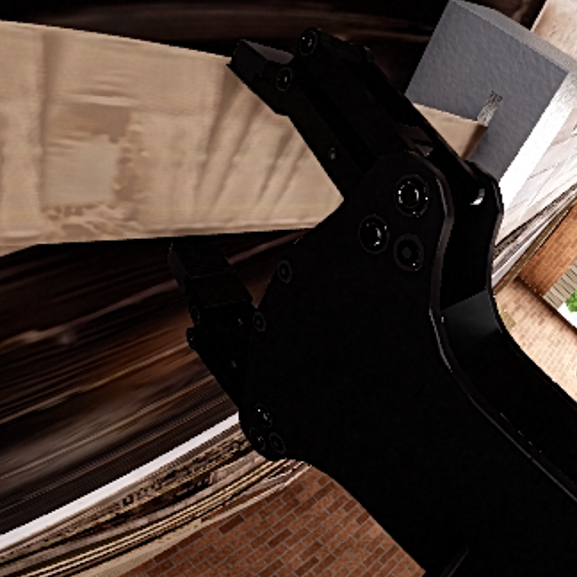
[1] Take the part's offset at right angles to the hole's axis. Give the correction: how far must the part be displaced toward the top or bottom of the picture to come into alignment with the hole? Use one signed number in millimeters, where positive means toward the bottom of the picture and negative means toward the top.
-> -14 mm
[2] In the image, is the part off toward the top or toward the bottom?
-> Bottom
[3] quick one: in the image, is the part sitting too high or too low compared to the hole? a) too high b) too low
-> b
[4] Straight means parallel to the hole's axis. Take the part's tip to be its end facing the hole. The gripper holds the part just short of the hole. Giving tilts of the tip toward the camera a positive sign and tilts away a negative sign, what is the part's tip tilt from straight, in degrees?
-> -4°
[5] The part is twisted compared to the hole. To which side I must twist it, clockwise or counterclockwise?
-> Clockwise
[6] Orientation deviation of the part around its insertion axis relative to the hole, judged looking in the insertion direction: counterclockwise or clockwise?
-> counterclockwise
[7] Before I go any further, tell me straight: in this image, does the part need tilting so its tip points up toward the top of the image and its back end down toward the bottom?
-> Yes
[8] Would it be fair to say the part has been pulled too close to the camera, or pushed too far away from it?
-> pushed
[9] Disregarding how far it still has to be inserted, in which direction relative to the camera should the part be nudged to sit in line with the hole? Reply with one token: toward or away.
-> toward
